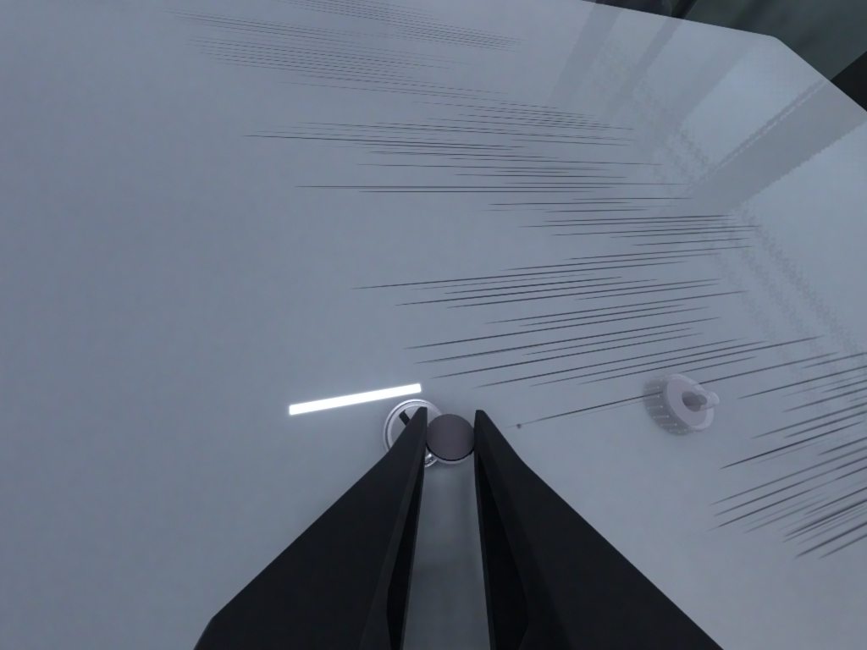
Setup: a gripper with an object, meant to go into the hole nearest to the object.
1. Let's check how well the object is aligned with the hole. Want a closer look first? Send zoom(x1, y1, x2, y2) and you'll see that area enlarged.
zoom(370, 370, 540, 540)
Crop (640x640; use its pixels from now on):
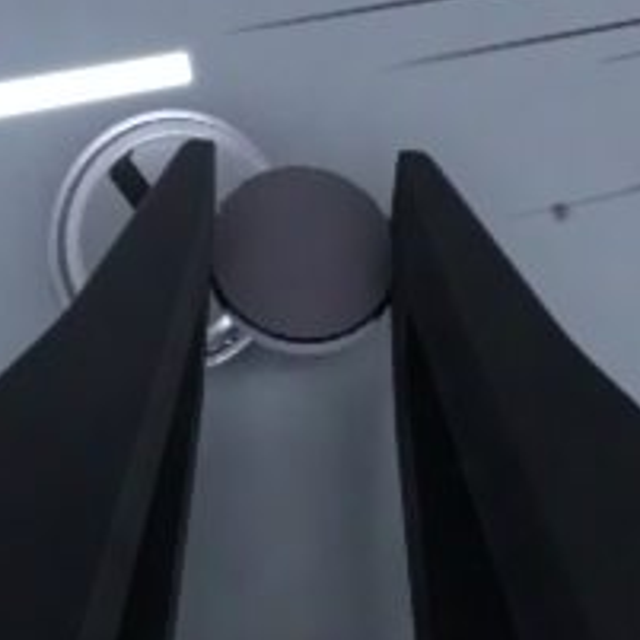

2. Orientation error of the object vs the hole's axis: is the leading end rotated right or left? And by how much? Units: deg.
8° right

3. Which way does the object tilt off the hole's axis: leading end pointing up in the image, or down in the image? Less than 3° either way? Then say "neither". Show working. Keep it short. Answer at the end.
Leading end at (300, 262)
10 mm back along its center line: (305, 207)
If it were straight, that would be at (324, 262)
The difference has a component of 55.7 px up in the image
At about 10.98 px/mm, that's 55.7 / 10.98 = 5.1 mm
Its tail end leans asin(5.1 / 10) = 31° that way, so its leading end points down in the image
Answer: down

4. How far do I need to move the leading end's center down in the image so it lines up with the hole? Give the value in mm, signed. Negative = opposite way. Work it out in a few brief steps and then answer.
Leading end at (300, 262), hole at (178, 234)
Gap along the axis ≈ 11.8 mm
Pushed straight in, it lands at (278, 262)
Its miss has a component of 28.2 px down in the image
Scale that way ≈ 9.35 px/mm
Offset = 28.2 / 9.35 = 3.0 mm
Answer: -3.0
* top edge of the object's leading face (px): (296, 180)
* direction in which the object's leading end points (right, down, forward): [-0.01, 0.81, 0.59]
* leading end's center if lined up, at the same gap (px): (191, 231)
